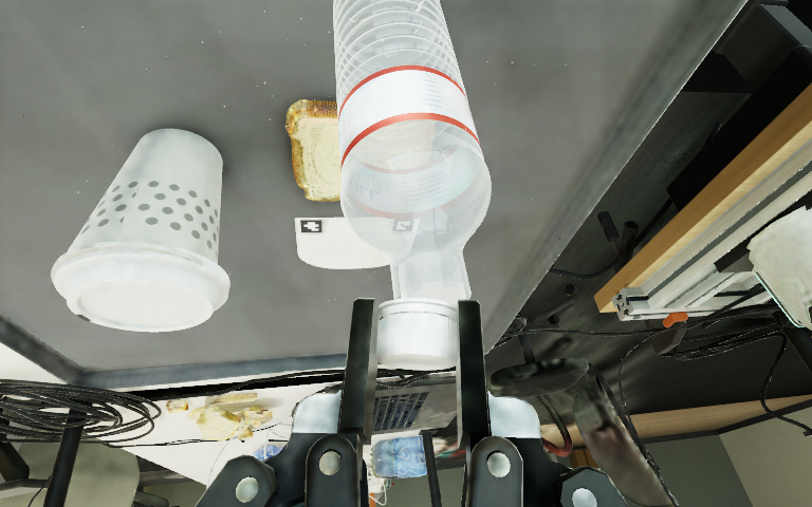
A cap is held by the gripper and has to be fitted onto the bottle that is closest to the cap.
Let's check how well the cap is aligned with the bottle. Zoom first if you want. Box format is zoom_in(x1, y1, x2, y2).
zoom_in(320, 250, 500, 430)
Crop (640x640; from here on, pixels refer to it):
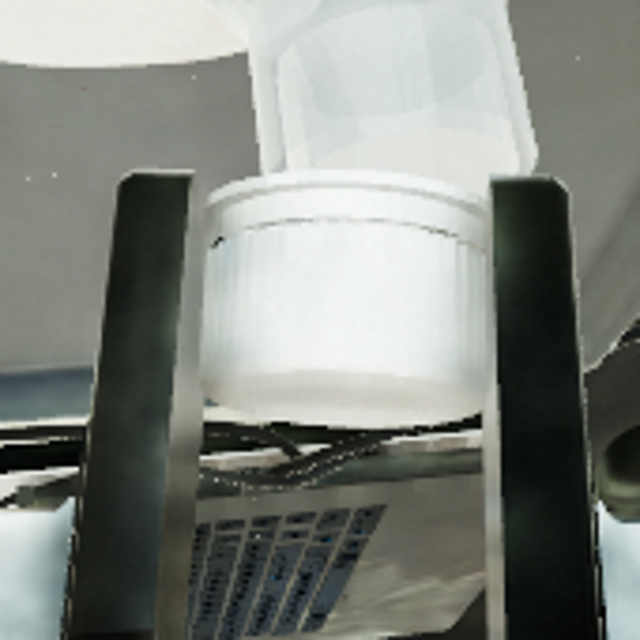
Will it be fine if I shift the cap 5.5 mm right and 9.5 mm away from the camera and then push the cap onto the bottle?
Not yet. Tilt the cap's tail end 10° right and 6° toward the camera, pivoting on its leading end. Then make that move, and slide it straight on.
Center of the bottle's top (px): (406, 184)
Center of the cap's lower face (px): (351, 215)
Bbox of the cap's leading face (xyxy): [199, 163, 505, 259]
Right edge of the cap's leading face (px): (505, 217)
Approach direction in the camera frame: [-0.12, -0.84, 0.53]
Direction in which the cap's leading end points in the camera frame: [0.05, -0.90, 0.43]
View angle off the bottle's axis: 64°
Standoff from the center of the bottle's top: 6.7 mm
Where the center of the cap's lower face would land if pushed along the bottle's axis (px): (341, 149)
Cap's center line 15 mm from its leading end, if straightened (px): (376, 377)
